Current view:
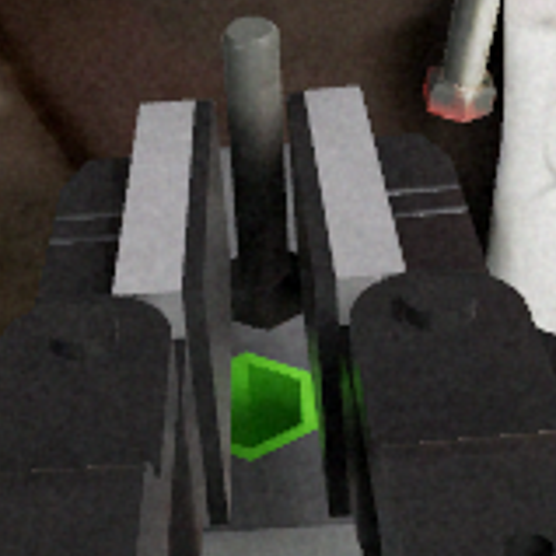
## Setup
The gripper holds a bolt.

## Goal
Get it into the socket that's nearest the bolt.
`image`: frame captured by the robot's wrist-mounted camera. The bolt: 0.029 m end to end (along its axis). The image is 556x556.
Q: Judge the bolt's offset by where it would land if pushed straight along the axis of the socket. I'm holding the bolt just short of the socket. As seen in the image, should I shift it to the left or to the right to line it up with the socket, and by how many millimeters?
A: To the left, 2.4 mm
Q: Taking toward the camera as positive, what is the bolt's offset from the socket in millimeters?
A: 3.9 mm
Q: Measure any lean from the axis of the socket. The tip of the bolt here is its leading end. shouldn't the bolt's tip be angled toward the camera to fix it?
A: no
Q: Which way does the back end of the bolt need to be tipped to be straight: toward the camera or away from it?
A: The back end needs to be tipped toward the camera.
